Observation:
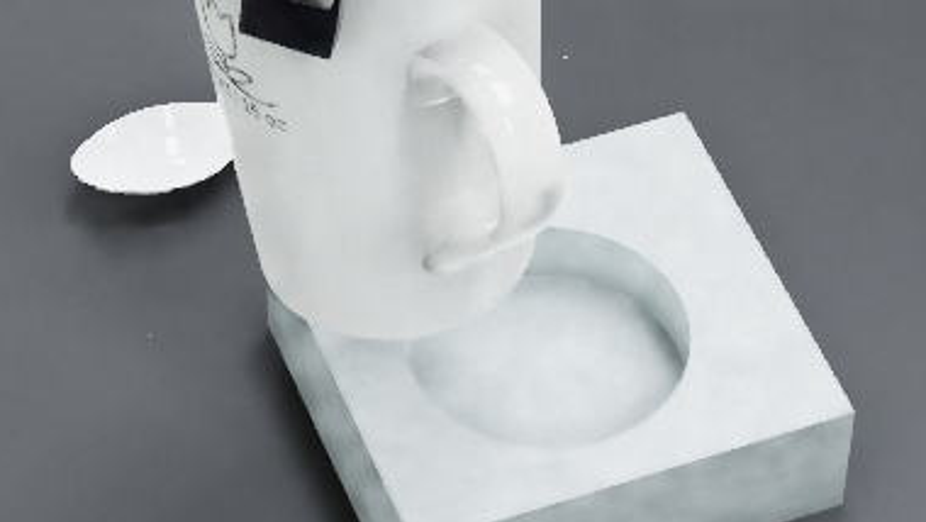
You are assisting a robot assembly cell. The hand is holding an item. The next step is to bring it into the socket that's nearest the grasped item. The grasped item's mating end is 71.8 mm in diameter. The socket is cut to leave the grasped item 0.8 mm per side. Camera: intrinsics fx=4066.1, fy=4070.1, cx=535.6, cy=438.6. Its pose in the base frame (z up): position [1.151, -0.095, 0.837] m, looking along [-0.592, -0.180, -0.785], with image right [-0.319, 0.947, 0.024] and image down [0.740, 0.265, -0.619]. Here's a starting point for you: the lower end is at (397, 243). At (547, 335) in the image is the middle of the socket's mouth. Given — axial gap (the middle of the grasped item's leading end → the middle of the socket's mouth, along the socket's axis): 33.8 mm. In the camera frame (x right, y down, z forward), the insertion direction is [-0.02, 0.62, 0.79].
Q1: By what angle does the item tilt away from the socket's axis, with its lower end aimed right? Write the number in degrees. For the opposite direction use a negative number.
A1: 4.4
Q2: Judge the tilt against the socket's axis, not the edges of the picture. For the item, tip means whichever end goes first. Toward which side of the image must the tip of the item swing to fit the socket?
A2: Left
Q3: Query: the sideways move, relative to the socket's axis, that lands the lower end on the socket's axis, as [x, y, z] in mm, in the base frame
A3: [-11.4, 36.4, 0.0]
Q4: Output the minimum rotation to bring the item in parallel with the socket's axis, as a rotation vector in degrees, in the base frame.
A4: [-5, 2, 0]
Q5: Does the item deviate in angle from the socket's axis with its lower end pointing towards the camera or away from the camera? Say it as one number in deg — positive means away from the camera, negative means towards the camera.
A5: -3.9
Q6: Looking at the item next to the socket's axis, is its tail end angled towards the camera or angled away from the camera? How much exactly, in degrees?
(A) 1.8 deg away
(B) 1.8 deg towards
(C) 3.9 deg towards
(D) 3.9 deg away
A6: D
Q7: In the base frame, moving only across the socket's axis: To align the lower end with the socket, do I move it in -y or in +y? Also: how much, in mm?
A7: +y, 36.4 mm
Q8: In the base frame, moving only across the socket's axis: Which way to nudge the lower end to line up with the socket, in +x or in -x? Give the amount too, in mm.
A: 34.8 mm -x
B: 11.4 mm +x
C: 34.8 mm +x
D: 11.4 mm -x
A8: D
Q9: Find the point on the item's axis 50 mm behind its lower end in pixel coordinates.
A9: (381, 95)
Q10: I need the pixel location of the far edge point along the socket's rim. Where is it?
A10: (547, 226)
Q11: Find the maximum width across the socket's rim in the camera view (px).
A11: 287 px
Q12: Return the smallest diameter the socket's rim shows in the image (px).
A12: 220 px
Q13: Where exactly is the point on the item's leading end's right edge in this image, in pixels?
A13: (535, 238)
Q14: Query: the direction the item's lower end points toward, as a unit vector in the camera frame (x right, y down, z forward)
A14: [0.05, 0.67, 0.74]
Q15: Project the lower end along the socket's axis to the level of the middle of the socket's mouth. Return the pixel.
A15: (398, 330)
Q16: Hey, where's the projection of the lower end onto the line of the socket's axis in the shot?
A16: (551, 248)
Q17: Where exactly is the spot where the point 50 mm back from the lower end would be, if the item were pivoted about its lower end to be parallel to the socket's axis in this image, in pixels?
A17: (397, 105)
